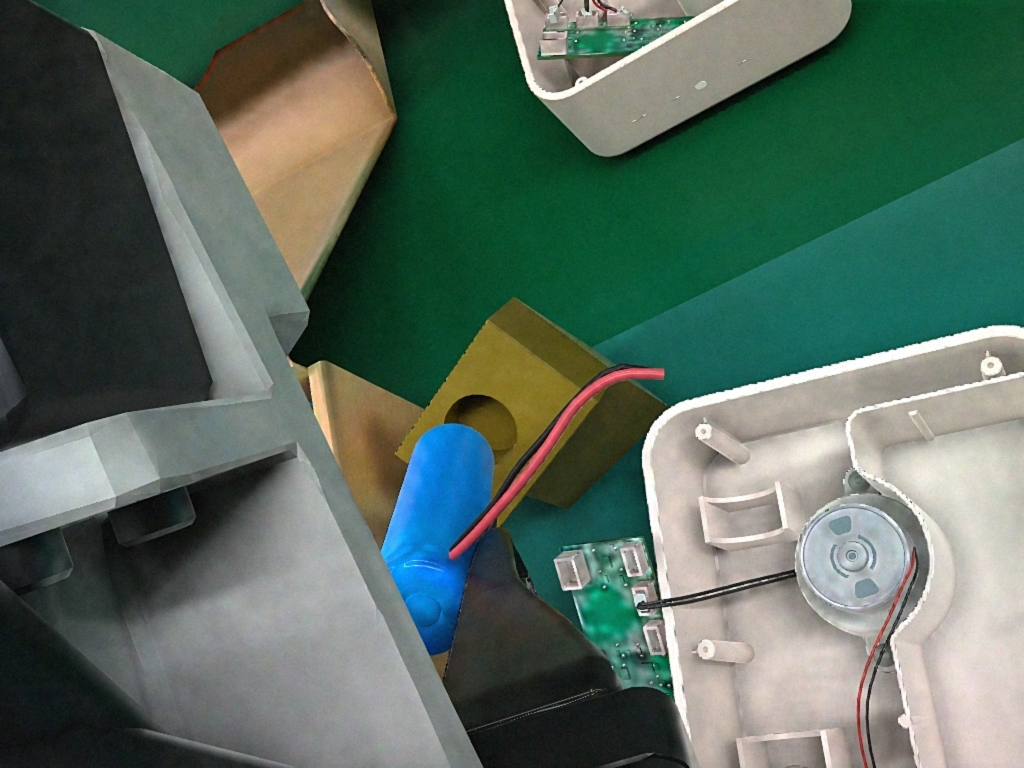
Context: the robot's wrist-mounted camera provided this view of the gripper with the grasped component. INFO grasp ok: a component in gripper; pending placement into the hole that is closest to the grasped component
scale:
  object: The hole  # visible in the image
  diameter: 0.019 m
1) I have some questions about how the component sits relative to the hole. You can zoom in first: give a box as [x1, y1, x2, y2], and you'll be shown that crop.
[190, 240, 600, 650]
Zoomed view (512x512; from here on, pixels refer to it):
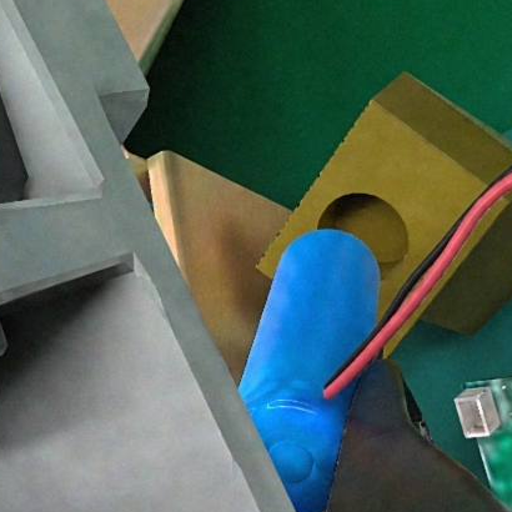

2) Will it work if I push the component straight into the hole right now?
No. Swing the component's tail end 14° left, pivoting on its leading end. Shift the component 3 mm left and 4 mm down in the image. Then slide it straight in.
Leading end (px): (329, 275)
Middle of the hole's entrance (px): (362, 238)
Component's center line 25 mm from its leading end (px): (316, 333)
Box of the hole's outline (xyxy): [317, 192, 408, 282]
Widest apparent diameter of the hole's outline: 95 px
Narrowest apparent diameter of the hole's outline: 85 px
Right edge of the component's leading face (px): (380, 276)
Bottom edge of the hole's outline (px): (363, 282)
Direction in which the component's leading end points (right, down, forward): [0.02, -0.30, 0.95]
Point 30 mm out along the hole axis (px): (313, 296)
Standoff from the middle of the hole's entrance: 29 mm
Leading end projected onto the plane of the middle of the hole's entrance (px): (374, 221)
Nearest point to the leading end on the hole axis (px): (315, 293)
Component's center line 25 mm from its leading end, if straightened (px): (279, 333)
